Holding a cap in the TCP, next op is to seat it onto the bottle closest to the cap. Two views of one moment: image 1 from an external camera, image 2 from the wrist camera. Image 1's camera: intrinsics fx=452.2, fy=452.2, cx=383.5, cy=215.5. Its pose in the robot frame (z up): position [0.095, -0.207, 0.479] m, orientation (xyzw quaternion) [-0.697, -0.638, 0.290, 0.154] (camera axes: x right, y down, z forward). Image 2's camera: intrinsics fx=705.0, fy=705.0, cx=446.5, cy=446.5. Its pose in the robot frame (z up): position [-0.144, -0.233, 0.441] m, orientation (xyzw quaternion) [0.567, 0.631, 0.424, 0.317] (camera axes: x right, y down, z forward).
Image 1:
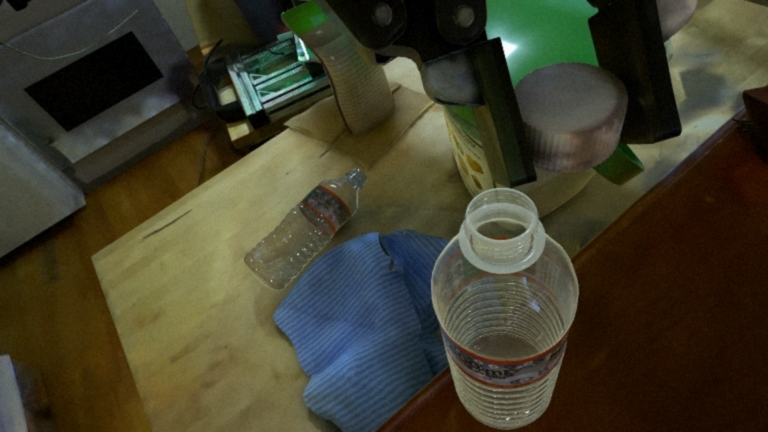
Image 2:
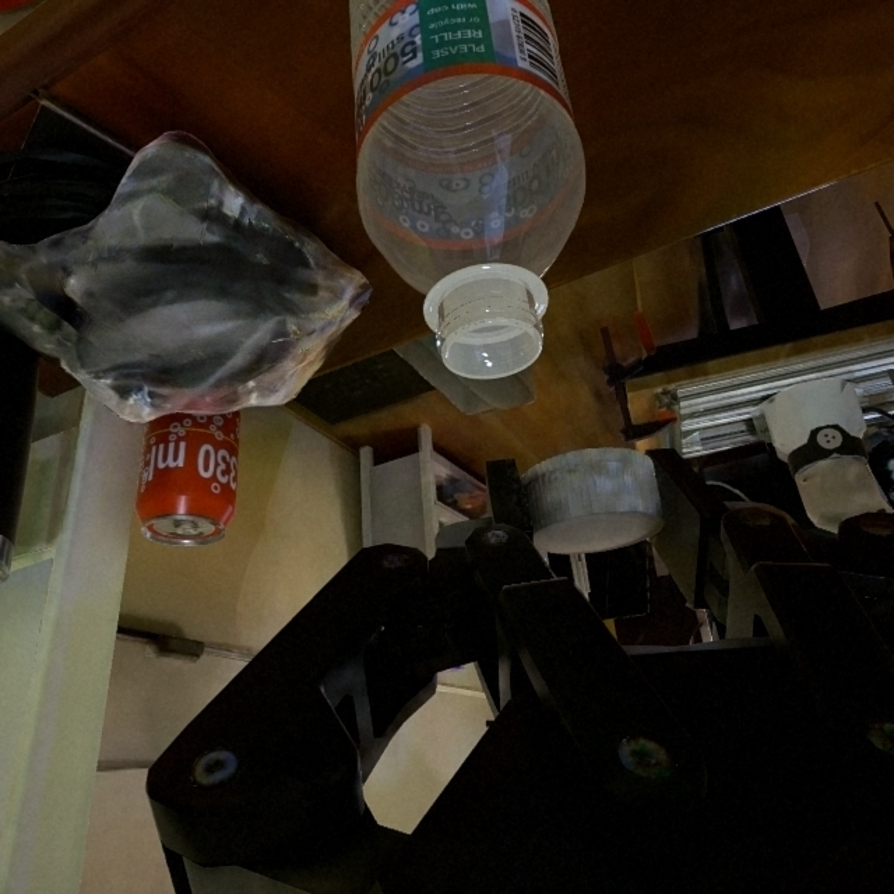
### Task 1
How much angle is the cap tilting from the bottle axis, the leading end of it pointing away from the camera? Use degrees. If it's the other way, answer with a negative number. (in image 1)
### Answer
1
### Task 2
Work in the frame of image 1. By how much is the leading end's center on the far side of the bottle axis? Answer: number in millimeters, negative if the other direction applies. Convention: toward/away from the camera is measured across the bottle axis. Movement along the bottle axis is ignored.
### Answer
5.7
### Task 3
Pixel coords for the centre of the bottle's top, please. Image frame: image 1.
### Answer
(500, 214)
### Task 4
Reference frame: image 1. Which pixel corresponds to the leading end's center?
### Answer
(561, 134)
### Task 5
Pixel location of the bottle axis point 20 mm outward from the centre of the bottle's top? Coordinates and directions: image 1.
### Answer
(500, 178)
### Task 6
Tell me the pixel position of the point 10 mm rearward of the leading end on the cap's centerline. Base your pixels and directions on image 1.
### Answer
(565, 108)
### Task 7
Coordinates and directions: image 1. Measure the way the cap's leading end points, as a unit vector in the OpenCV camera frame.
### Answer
[0.21, 0.57, 0.79]
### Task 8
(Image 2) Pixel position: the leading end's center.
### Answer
(585, 474)
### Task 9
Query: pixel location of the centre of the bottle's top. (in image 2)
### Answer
(491, 352)
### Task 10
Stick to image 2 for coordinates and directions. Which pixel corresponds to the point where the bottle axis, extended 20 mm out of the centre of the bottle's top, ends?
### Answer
(501, 423)
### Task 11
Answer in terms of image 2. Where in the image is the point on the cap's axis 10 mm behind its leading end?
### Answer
(592, 515)
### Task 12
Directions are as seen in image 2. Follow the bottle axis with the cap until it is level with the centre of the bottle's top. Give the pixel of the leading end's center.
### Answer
(562, 351)
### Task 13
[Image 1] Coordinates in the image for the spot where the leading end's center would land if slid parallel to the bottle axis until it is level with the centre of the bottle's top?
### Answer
(552, 204)
